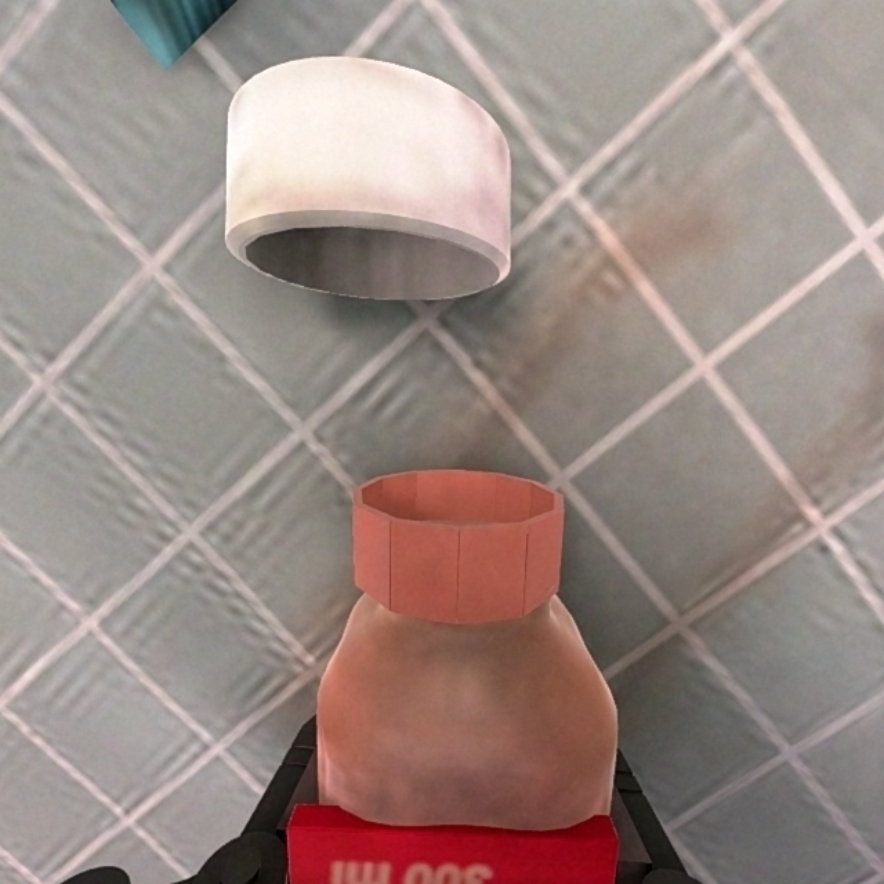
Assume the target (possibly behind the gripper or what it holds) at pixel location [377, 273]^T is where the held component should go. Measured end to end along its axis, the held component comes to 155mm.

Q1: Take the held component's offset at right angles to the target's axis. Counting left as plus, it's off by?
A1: -14 mm

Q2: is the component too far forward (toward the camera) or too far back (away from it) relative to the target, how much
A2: too far forward, 2 mm

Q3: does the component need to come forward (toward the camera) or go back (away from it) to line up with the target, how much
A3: back, 2 mm
